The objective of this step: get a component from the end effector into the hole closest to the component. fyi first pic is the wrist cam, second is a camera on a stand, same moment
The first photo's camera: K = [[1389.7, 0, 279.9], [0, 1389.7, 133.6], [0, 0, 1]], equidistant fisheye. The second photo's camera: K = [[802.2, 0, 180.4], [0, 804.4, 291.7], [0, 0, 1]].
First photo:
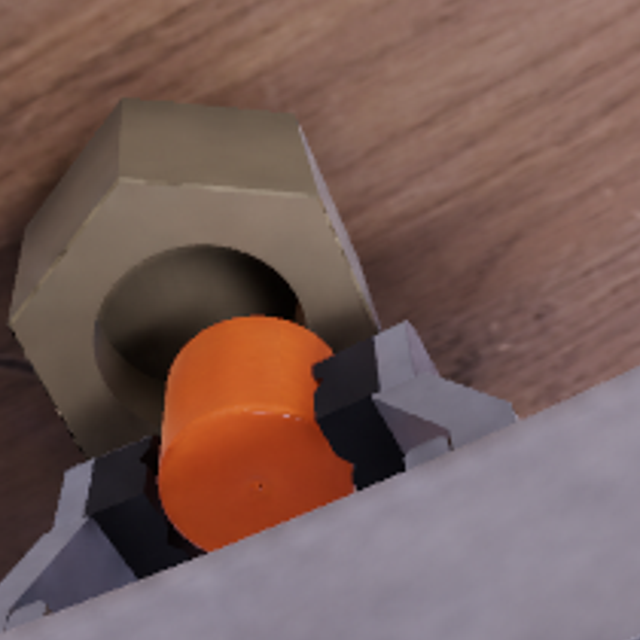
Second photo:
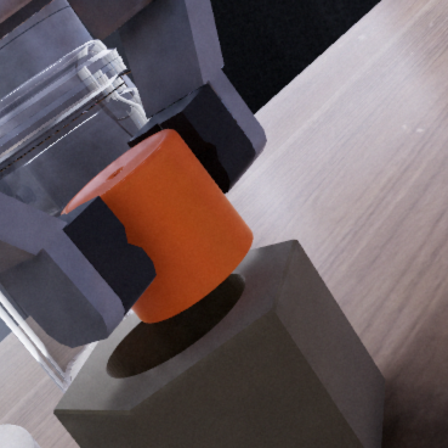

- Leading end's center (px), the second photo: (195, 274)
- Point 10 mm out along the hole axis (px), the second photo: (145, 282)
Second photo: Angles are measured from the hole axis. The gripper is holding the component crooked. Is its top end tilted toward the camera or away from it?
toward
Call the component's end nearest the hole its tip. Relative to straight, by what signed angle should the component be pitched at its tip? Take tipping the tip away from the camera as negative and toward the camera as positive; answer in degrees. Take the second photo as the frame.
+2°
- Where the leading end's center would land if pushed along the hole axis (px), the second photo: (214, 303)
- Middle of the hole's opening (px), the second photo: (174, 323)
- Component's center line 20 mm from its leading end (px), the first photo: (256, 471)
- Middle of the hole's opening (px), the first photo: (200, 342)
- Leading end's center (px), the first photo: (256, 393)
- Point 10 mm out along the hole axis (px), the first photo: (203, 375)
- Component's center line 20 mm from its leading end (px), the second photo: (129, 191)
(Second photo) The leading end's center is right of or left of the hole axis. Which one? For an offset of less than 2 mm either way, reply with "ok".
Right
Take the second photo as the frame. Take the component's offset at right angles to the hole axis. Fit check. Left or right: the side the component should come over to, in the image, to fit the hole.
Left
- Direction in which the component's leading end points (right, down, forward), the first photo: [-0.02, -0.37, 0.93]
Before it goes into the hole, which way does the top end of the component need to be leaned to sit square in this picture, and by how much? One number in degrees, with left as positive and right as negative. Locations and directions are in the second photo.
-4°
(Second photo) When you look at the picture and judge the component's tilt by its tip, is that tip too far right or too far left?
The tip is too far right.
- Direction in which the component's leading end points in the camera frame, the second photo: [0.60, 0.74, 0.30]
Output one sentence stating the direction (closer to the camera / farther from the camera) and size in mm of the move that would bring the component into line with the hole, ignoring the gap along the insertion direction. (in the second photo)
Move it 4 mm farther from the camera.
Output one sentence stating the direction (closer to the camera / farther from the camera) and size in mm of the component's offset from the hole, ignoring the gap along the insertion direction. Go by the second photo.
The component is 4 mm closer to the camera.
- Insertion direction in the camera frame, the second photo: [0.55, 0.79, 0.27]
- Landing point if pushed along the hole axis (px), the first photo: (253, 371)
